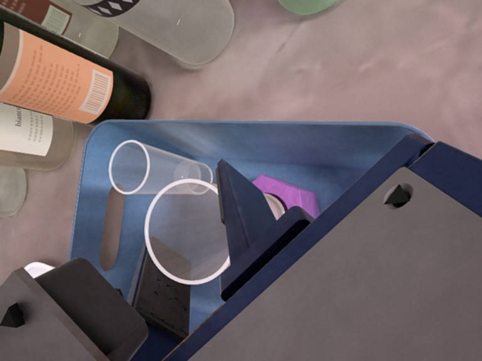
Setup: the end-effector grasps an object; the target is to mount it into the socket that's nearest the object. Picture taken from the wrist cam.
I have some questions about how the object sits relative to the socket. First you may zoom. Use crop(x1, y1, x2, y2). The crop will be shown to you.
crop(110, 120, 320, 330)
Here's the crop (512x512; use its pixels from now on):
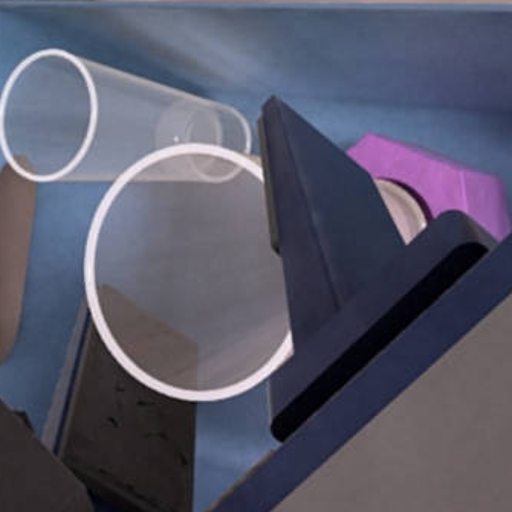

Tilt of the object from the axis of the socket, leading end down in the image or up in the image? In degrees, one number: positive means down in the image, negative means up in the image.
-3.1

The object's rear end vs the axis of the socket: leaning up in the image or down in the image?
down

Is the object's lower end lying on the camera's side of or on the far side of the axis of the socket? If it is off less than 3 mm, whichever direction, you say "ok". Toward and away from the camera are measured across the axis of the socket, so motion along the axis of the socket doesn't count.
ok

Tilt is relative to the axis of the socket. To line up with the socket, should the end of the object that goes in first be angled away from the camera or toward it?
toward

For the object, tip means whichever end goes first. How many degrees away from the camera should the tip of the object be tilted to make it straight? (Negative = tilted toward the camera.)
-6.6°

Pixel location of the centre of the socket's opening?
x=379, y=237

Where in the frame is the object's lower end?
x=372, y=237

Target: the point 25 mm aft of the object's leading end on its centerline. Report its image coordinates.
x=342, y=242

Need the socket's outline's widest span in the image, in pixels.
121

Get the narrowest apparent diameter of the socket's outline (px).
110

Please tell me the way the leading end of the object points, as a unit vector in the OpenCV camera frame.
[0.37, 0.04, 0.93]

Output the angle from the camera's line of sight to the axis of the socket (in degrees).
24.1

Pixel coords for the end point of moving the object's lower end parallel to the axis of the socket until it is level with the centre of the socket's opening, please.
x=379, y=237
